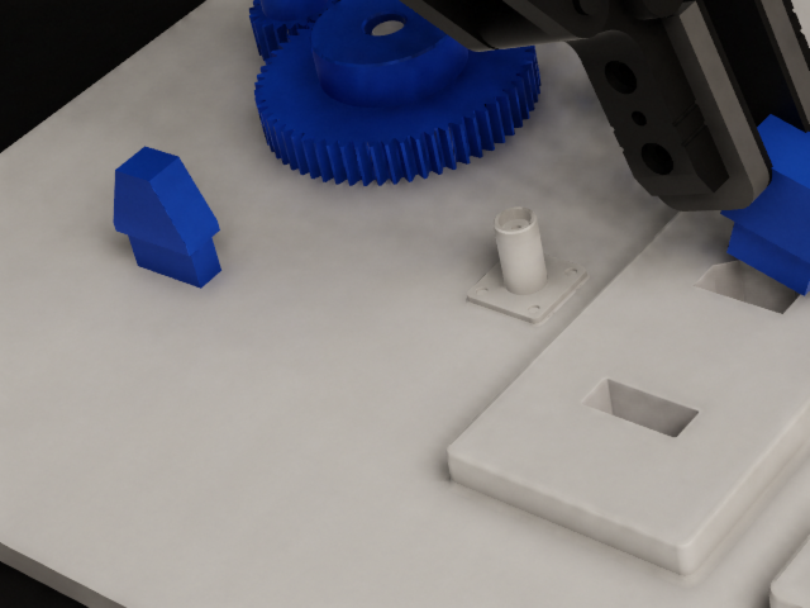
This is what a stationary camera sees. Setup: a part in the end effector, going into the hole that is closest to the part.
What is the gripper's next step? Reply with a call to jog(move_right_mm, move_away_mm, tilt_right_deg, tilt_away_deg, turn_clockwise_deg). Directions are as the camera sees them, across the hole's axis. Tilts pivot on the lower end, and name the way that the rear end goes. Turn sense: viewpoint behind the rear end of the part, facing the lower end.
jog(-4.7, -2.0, -14, 10, 0)
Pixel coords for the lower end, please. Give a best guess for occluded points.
[776, 261]
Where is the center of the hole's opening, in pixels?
[752, 283]
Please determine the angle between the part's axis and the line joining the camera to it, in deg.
45
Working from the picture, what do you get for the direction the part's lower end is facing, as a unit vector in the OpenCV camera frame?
[-0.06, 0.66, 0.75]
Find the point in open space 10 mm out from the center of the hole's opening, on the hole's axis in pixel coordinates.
[747, 239]
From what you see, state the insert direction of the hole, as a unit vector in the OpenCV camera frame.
[0.18, 0.77, 0.61]
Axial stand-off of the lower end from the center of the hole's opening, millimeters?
2.9 mm
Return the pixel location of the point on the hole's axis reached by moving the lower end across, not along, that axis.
[750, 270]
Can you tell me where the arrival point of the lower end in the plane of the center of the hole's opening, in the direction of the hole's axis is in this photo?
[777, 274]
